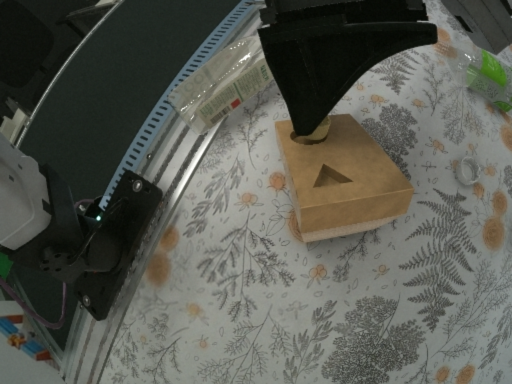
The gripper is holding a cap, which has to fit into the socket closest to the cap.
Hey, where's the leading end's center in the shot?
x=309, y=130

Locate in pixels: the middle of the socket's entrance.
x=308, y=135

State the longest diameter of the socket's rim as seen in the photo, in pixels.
38 px

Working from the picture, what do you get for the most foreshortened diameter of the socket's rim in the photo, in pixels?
18 px

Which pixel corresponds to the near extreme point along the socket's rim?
x=309, y=144

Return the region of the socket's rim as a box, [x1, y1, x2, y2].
[289, 126, 327, 144]

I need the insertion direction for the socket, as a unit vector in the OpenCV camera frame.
[0.14, 0.75, 0.64]

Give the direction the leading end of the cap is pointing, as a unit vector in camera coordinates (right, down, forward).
[-0.10, 0.67, 0.73]

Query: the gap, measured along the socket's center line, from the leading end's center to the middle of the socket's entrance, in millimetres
4.5 mm

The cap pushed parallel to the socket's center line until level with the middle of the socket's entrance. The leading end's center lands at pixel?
x=309, y=135

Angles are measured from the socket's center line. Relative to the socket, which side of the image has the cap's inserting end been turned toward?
Left

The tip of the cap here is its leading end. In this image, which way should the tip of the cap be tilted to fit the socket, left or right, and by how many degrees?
Right, 15 degrees

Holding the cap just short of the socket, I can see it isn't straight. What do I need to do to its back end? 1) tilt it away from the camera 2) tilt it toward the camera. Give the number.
1

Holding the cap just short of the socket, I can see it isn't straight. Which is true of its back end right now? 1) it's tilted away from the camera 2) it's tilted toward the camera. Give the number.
2
